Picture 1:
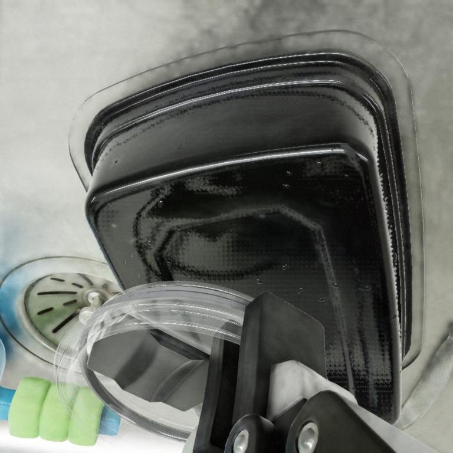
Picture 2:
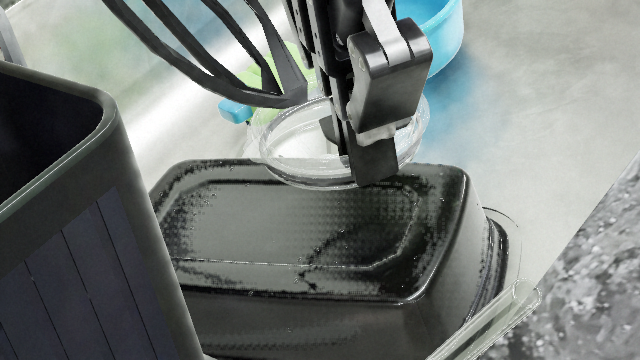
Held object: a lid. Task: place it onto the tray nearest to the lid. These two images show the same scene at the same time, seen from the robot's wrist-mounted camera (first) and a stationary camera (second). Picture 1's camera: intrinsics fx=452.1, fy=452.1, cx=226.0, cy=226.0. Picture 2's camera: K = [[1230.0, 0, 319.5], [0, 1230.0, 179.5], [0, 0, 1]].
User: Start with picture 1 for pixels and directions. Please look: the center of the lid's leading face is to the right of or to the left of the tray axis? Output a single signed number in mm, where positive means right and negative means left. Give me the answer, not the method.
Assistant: -26.8

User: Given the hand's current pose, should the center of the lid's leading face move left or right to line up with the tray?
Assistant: right

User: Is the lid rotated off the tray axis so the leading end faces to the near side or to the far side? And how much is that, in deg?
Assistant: far side, 1.5 degrees

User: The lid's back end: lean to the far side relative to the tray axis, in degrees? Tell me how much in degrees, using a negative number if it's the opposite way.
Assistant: -1.5

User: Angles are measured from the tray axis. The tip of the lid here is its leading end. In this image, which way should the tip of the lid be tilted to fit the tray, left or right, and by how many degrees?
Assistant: Left, 3.8 degrees

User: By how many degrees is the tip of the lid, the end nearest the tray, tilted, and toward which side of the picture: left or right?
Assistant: 3.8° to the right

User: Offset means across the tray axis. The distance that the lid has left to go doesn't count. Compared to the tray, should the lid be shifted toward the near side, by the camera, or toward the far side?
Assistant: Toward the far side, 28.5 mm.

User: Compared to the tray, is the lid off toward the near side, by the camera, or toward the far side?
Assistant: Toward the near side, 28.5 mm.
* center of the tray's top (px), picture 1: [269, 337]
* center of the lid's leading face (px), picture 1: [198, 365]
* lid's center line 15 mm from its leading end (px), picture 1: [189, 404]
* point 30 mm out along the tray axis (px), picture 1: [269, 398]
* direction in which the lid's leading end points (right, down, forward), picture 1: [0.14, -0.58, 0.80]
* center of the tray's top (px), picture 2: [282, 220]
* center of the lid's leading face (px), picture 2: [341, 144]
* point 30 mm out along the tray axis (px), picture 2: [269, 175]
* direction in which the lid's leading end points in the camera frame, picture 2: [0.15, 0.82, 0.56]
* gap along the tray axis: 37.4 mm
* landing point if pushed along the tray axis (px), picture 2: [356, 202]
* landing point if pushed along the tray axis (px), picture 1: [209, 288]

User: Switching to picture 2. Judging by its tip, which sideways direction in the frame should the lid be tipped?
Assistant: Right

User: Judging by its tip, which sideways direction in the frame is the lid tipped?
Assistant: Left
